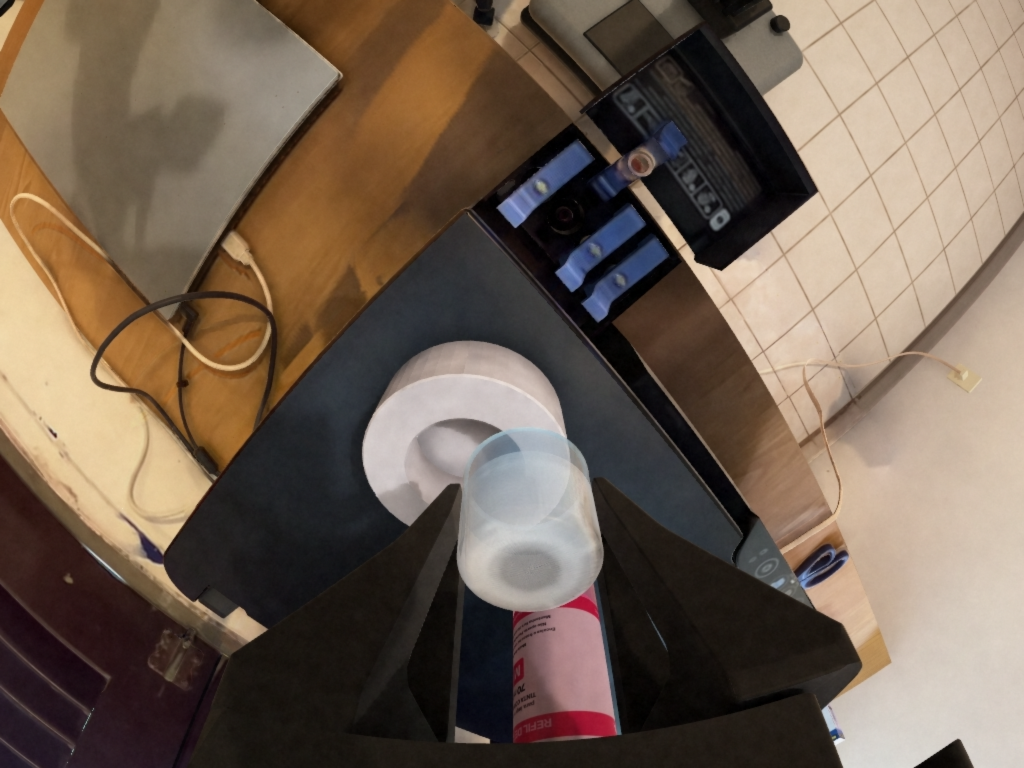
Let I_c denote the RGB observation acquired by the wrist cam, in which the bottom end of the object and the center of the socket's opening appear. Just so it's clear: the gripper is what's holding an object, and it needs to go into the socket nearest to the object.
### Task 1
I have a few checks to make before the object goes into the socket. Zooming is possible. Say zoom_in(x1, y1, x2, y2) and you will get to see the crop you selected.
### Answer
zoom_in(360, 240, 750, 630)
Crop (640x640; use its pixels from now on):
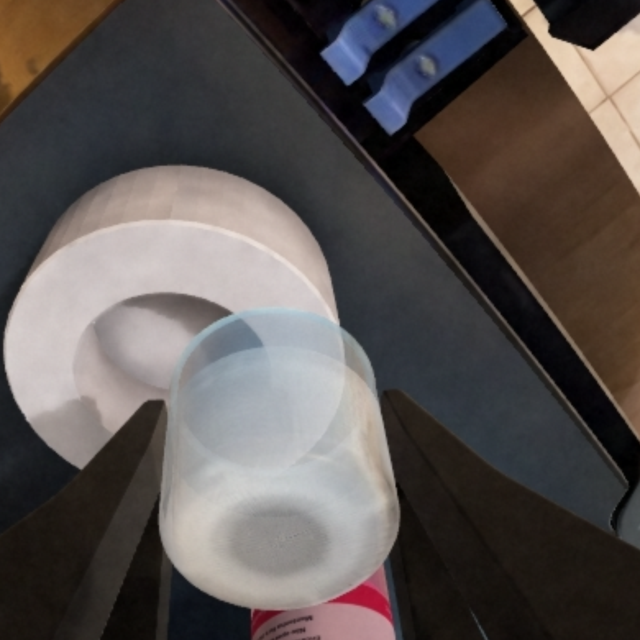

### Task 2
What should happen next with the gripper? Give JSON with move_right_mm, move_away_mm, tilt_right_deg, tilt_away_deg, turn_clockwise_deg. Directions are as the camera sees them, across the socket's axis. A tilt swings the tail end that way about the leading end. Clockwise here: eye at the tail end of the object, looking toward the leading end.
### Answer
{"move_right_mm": -18.4, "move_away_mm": 8.0, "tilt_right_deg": 0, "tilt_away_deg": 4, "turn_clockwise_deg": 0}

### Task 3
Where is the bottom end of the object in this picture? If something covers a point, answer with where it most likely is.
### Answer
(272, 396)

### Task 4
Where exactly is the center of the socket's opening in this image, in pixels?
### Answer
(171, 378)

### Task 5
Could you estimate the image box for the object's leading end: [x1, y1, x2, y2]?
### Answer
[169, 305, 374, 474]

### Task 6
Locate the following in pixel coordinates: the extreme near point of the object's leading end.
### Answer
(281, 305)

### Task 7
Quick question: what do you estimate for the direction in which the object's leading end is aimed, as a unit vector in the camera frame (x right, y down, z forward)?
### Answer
[-0.01, -0.38, 0.93]

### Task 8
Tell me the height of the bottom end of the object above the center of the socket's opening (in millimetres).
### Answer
14.0

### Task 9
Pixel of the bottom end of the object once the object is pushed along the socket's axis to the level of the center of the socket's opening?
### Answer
(270, 350)
